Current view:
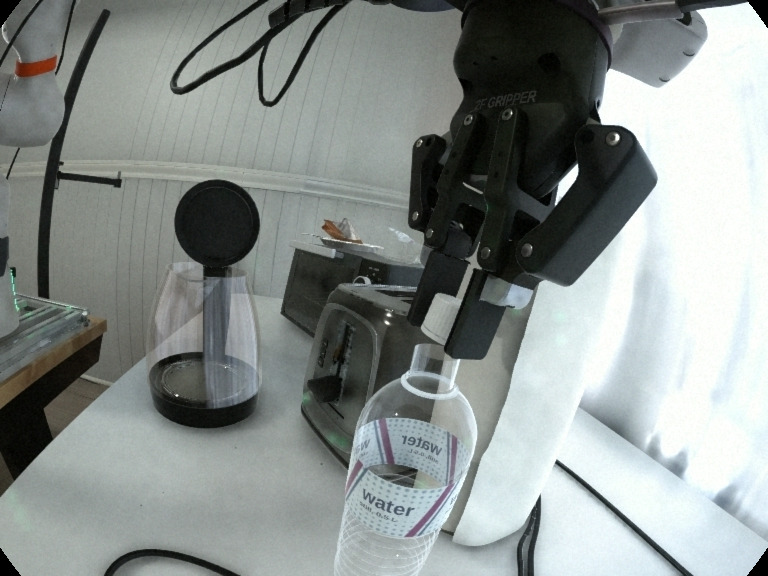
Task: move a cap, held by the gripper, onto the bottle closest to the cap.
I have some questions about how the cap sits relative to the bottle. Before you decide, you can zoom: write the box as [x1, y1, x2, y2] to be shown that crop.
[380, 280, 490, 390]
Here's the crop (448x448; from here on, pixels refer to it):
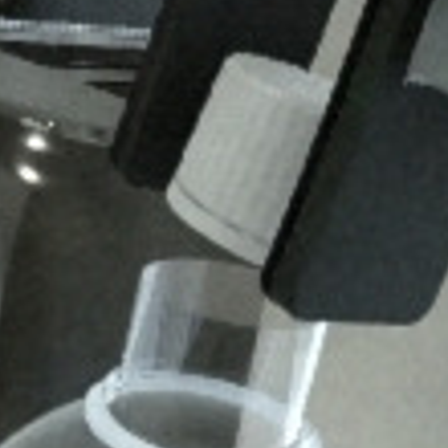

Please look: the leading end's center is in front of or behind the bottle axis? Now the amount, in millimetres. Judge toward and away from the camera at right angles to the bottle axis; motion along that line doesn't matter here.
behind, 4.5 mm

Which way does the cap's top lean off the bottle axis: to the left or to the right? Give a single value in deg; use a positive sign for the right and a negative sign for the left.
+11

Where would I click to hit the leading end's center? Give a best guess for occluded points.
(274, 238)

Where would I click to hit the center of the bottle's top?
(236, 291)

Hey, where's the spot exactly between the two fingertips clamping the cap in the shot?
(257, 241)

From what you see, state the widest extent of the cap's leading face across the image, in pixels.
232 px

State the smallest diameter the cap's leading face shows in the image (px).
57 px

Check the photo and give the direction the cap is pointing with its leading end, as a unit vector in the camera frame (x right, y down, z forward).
[-0.36, 0.92, 0.17]

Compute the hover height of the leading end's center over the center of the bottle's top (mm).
6.0 mm

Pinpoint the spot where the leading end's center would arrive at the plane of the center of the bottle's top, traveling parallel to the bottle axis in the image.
(263, 285)
